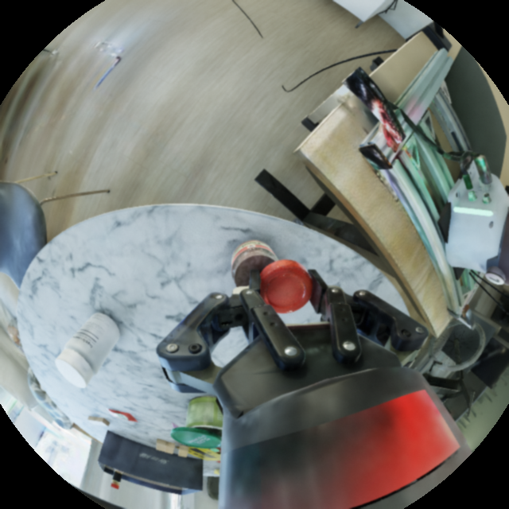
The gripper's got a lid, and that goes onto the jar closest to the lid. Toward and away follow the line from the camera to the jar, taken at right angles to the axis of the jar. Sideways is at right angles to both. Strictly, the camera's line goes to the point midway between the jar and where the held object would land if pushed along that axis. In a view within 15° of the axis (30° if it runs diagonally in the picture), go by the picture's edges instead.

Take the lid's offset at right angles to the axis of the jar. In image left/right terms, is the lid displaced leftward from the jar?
No
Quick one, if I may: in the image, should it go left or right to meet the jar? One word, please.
left
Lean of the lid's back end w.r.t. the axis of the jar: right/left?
left
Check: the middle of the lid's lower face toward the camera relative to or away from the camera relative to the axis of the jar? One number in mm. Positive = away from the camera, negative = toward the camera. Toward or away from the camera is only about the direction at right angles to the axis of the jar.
11.0
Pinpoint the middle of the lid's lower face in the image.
(284, 283)
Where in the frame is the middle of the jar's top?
(258, 278)
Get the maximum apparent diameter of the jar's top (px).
47 px
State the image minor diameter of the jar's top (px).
43 px
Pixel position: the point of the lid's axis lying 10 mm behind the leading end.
(285, 290)
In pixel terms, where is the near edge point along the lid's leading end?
(274, 261)
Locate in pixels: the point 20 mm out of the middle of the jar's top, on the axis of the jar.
(261, 288)
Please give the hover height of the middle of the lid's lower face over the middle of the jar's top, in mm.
7.3 mm
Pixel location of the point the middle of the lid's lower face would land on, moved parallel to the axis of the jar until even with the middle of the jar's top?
(281, 280)
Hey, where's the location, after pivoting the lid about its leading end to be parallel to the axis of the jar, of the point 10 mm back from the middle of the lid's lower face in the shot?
(287, 289)
